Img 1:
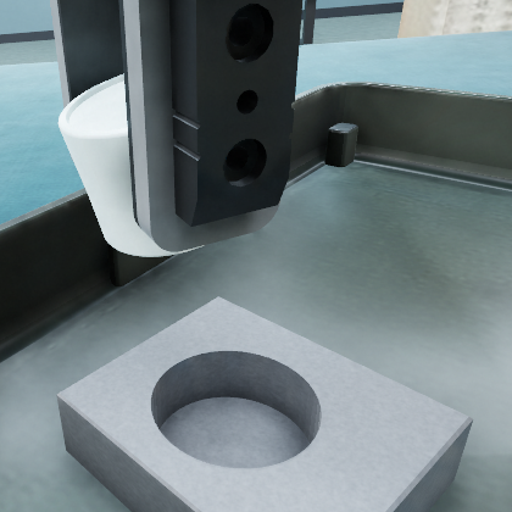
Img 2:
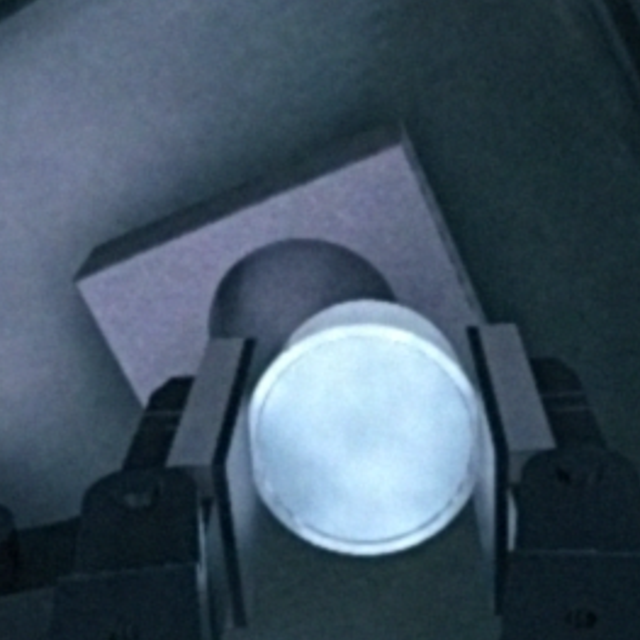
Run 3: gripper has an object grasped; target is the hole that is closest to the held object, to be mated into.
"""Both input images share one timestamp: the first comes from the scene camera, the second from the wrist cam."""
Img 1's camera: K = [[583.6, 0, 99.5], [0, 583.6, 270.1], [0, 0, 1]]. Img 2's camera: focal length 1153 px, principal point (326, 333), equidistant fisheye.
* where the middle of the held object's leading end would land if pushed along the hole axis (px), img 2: (369, 291)
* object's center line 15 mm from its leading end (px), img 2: (365, 423)
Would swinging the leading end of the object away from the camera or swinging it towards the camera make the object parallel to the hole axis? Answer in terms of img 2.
towards
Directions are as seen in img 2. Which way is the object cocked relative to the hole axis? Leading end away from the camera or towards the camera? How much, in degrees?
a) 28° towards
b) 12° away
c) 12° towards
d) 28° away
b
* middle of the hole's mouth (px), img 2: (304, 329)
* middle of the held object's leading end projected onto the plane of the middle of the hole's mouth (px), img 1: (179, 377)
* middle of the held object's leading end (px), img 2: (368, 394)
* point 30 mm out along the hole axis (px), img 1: (237, 279)
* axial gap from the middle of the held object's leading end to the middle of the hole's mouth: 39.8 mm
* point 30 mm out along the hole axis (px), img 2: (293, 407)
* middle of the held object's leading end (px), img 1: (174, 214)
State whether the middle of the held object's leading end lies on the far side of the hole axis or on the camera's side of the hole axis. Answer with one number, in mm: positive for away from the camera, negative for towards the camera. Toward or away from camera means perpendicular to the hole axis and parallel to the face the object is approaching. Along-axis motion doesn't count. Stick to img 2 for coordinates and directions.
-8.3
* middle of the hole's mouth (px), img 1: (233, 402)
